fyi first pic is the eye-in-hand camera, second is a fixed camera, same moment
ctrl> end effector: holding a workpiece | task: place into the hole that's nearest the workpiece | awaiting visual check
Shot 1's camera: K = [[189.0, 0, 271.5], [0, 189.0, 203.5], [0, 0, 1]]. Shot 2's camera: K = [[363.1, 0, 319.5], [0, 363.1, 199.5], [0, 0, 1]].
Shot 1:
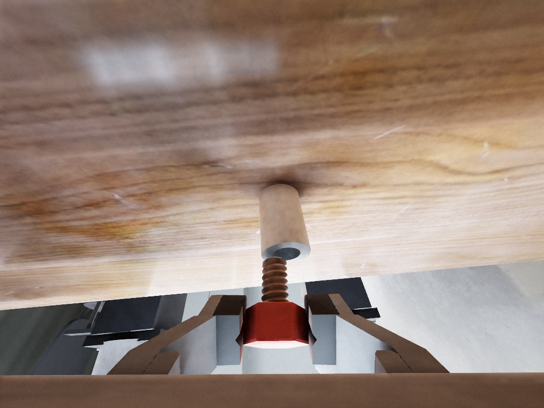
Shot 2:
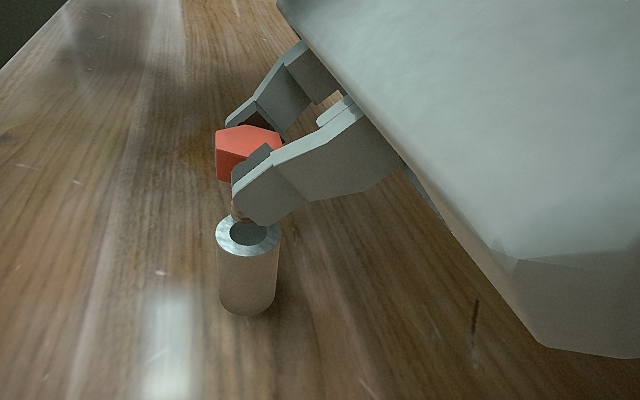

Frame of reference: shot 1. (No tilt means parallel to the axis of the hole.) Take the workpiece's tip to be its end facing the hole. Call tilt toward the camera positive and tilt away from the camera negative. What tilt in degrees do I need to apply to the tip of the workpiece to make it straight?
+2°

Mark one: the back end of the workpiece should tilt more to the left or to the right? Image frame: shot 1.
right

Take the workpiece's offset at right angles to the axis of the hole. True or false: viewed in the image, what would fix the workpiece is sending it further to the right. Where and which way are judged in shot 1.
True
